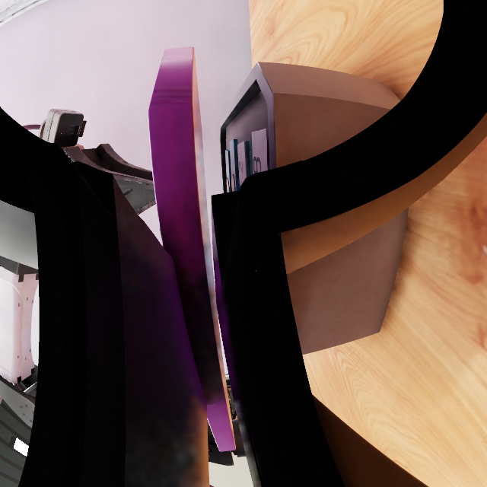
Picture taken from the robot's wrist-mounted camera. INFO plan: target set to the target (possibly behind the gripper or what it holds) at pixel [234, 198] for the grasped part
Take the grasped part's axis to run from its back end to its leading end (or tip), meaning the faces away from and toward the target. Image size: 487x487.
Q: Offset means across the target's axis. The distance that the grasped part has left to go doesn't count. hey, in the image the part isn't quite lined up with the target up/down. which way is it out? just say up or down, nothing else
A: down

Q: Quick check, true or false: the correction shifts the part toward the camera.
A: False

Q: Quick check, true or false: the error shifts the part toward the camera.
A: True
